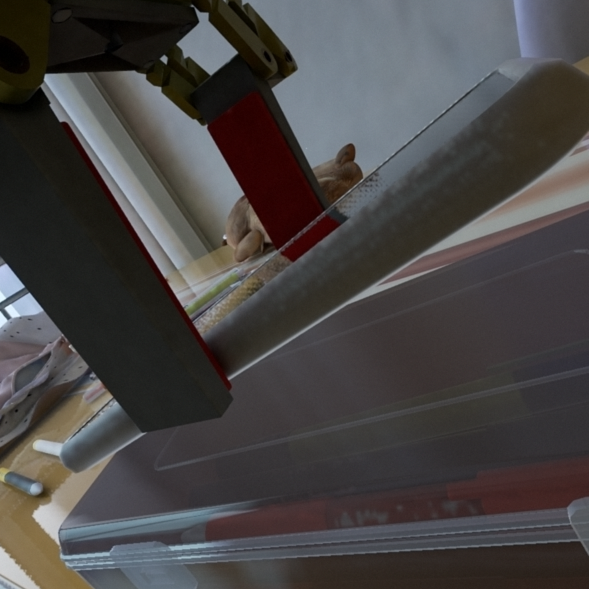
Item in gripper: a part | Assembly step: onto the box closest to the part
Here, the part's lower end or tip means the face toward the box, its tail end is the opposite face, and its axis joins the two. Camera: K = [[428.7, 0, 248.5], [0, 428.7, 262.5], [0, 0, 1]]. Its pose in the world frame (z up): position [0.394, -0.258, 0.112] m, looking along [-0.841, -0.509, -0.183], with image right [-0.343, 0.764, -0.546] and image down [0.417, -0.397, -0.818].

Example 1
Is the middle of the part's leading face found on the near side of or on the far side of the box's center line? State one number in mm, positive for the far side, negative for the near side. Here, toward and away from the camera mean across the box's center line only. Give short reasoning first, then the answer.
Lower end at (275, 310), box at (339, 369)
Gap along the axis ≈ 19.5 mm
Pushed straight on, it lands at (312, 366)
Its miss has a component of 17.1 px to the far side
Scale that way ≈ 1.78 px/mm
Offset = 17.1 / 1.78 = 9.6 mm
Final answer: 9.6
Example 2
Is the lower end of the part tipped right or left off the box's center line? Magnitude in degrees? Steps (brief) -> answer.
Lower end at (275, 310)
10 mm back along its center line: (250, 283)
If it were straight, that would be at (255, 281)
The difference has a component of 5.1 px left
At about 3.7 px/mm, that's 5.1 / 3.7 = 1.4 mm
Its tail end leans asin(1.4 / 10) = 8° that way, so its lower end points right
Final answer: right, 8°
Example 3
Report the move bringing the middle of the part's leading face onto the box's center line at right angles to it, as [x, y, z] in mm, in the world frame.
[5.5, 9.7, 0.0]
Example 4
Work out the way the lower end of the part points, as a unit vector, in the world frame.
[0.07, 0.20, -0.98]
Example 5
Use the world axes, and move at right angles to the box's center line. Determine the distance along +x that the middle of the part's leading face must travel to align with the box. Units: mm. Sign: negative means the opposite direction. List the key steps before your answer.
Move right ≈ 5.6 mm, along [-0.51, 0.86, 0.00]
Move to the far side ≈ -9.6 mm, along [-0.86, -0.51, 0.00]
x: 5.6 × -0.51 + -9.6 × -0.86 = 5.4 mm
Final answer: 5.4
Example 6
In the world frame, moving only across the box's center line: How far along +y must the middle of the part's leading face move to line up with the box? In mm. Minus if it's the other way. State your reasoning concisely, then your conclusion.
Move right ≈ 5.6 mm, along [-0.51, 0.86, 0.00]
Move to the far side ≈ -9.6 mm, along [-0.86, -0.51, 0.00]
y: 5.6 × 0.86 + -9.6 × -0.51 = 9.7 mm
Final answer: 9.7
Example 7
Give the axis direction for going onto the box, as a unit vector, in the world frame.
[0.00, 0.00, -1.00]
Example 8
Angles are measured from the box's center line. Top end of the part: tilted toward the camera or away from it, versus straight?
Away
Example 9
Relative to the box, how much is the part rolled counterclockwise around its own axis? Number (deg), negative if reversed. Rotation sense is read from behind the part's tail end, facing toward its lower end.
-3
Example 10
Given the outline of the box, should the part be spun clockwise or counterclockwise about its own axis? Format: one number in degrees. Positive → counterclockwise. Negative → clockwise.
3
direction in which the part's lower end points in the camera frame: [0.66, 0.75, 0.02]
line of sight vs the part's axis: 82°
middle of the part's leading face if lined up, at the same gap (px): (299, 308)
